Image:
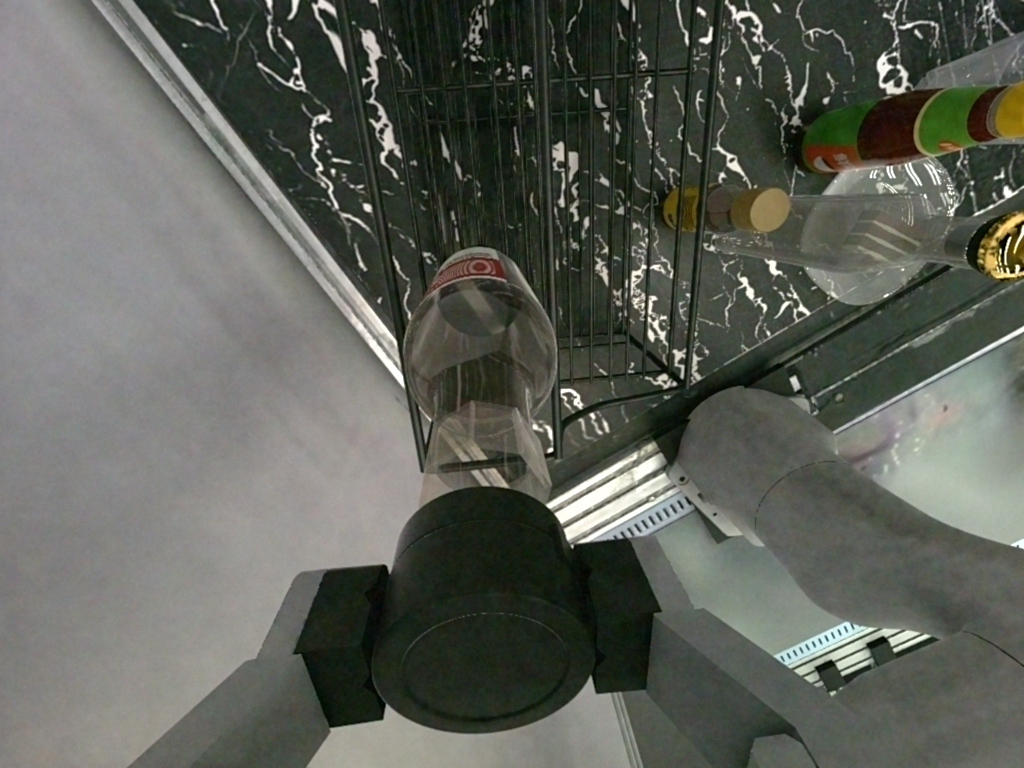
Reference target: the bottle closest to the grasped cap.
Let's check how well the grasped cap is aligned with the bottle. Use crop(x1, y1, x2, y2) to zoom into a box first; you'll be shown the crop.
crop(260, 360, 580, 680)
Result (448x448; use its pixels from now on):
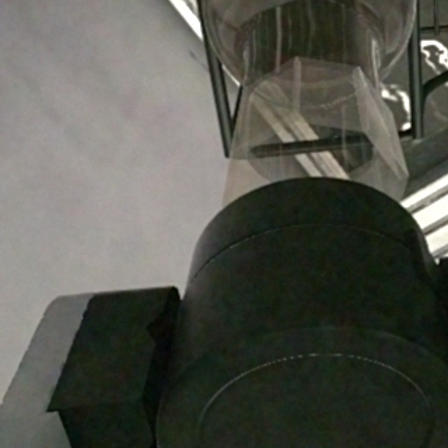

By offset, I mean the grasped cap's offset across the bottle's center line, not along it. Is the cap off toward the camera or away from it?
away

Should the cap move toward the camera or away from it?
toward

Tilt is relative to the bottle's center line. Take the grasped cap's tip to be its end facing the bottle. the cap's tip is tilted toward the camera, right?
yes

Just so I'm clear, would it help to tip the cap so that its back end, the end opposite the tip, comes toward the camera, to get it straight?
Yes

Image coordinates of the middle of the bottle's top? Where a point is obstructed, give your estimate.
(314, 194)

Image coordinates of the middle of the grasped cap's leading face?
(312, 269)

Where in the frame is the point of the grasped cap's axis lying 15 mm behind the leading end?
(314, 367)

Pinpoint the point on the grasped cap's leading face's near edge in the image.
(310, 173)

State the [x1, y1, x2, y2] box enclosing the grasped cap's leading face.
[191, 173, 428, 351]

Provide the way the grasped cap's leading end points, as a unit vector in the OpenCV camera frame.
[-0.08, -0.42, 0.90]

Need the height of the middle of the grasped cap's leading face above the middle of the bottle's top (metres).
0.011

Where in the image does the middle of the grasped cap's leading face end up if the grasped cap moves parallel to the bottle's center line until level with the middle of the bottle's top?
(311, 218)
